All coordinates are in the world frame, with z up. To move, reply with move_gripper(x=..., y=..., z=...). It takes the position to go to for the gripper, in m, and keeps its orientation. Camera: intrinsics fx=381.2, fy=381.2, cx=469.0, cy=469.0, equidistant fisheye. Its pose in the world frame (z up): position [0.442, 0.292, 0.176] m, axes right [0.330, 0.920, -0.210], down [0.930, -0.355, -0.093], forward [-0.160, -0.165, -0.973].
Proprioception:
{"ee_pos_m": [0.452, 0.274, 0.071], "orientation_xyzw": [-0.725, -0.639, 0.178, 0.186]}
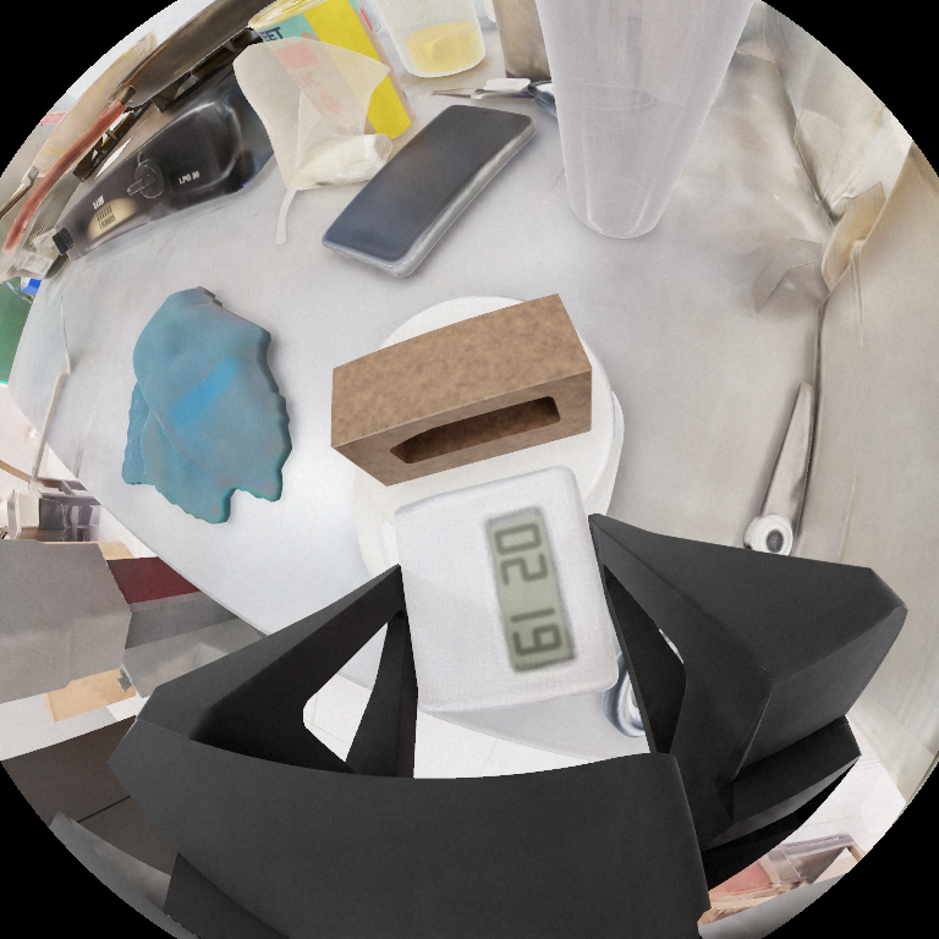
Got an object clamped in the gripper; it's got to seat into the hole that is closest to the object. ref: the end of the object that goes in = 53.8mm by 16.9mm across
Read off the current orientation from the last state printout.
[-0.725, -0.639, 0.178, 0.186]
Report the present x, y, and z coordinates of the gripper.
[0.452, 0.274, 0.071]
